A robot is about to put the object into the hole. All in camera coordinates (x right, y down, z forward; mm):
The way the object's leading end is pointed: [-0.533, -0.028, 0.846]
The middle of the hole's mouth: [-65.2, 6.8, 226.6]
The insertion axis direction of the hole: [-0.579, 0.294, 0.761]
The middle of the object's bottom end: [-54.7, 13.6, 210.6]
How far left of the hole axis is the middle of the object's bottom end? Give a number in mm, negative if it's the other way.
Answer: -1
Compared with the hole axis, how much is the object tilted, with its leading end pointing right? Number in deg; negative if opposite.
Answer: +1
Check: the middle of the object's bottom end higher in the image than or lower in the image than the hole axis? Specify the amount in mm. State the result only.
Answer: lower, 12 mm
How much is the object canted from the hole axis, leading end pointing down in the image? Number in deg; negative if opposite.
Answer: -19
